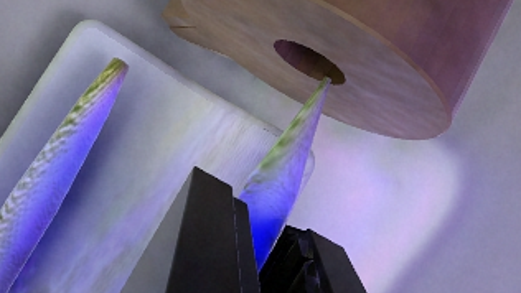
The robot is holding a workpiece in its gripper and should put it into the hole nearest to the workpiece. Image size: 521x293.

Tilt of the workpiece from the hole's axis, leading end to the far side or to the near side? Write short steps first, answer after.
Leading end at (327, 78)
20 mm back along its center line: (273, 186)
If it were straight, that would be at (269, 185)
The difference has a component of 1.2 px to the near side
At about 1.09 px/mm, that's 1.2 / 1.09 = 1.1 mm
Its back end leans asin(1.1 / 20) = 3° that way, so its leading end points to the far side
Answer: Far side
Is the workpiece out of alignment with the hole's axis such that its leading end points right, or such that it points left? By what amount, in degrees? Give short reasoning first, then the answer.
Leading end at (327, 78)
20 mm back along its center line: (273, 186)
If it were straight, that would be at (269, 185)
The difference has a component of 3.9 px right
At about 6.39 px/mm, that's 3.9 / 6.39 = 0.6 mm
Its back end leans asin(0.6 / 20) = 2° that way, so its leading end points left
Answer: Left, 2°
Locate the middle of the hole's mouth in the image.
(309, 62)
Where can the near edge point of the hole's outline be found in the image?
(315, 50)
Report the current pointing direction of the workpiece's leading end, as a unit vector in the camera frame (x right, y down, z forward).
[0.44, -0.86, 0.26]
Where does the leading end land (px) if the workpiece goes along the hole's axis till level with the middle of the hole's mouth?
(330, 73)
